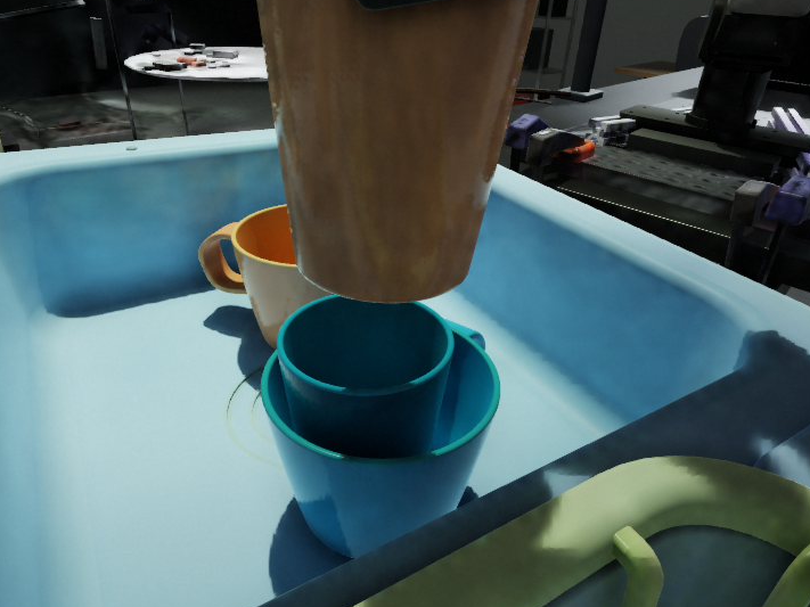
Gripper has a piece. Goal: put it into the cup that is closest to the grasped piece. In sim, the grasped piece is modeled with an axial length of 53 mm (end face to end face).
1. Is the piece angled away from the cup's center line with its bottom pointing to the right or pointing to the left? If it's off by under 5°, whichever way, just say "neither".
neither
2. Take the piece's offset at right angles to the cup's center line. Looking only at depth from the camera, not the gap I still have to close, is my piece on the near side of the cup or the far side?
It's on the near side.
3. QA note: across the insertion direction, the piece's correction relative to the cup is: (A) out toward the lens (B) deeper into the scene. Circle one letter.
B
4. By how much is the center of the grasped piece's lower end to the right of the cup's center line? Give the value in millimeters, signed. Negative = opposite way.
+3
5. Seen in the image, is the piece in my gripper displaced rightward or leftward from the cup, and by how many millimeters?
Rightward, 3 mm
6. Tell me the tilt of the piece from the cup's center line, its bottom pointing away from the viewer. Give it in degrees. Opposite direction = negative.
-2
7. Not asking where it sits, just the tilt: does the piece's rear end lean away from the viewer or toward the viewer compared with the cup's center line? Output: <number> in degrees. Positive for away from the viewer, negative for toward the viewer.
+2
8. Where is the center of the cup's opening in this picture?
[366, 334]
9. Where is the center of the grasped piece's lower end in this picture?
[383, 264]
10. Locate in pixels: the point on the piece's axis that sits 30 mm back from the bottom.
[392, 84]
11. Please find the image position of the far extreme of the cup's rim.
[368, 293]
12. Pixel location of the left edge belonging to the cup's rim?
[283, 333]
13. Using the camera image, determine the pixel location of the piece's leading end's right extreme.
[468, 267]
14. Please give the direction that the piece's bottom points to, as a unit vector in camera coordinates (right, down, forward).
[-0.08, 0.88, 0.47]
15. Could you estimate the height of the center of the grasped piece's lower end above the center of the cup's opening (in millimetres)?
29 mm
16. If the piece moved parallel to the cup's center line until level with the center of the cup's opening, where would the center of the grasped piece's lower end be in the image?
[379, 391]
